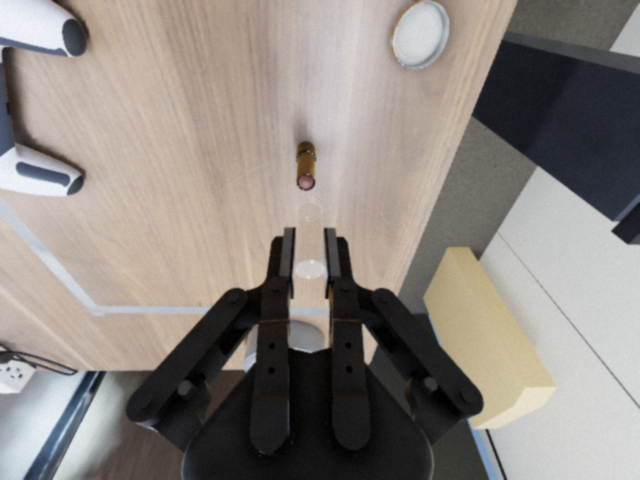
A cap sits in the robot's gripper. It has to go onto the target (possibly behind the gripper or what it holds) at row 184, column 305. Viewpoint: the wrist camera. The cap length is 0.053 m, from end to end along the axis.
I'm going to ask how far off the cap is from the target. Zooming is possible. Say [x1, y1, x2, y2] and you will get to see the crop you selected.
[250, 180, 350, 280]
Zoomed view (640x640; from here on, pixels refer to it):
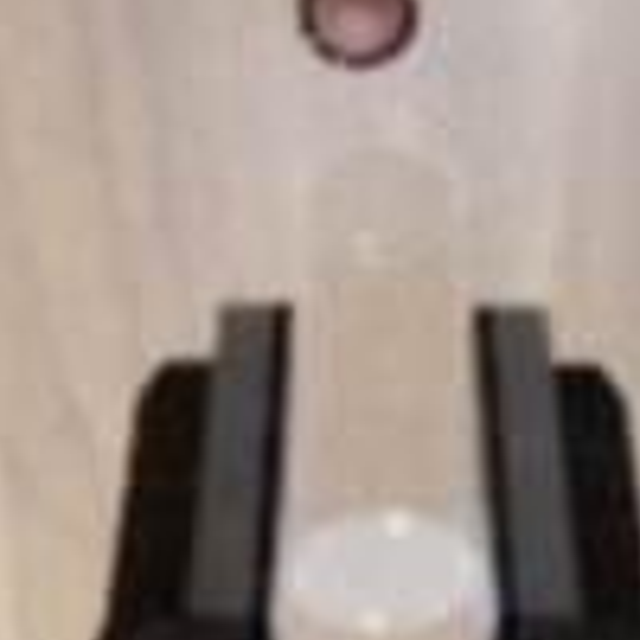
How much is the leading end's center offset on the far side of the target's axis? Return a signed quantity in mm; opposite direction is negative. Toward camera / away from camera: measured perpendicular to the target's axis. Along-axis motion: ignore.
0
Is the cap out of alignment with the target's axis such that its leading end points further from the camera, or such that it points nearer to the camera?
nearer
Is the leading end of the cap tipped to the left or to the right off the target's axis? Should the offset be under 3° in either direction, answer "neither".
neither
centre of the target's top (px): [357, 29]
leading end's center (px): [378, 180]
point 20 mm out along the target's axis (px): [356, 122]
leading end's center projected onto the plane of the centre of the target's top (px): [377, 28]
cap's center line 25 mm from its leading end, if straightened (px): [380, 330]
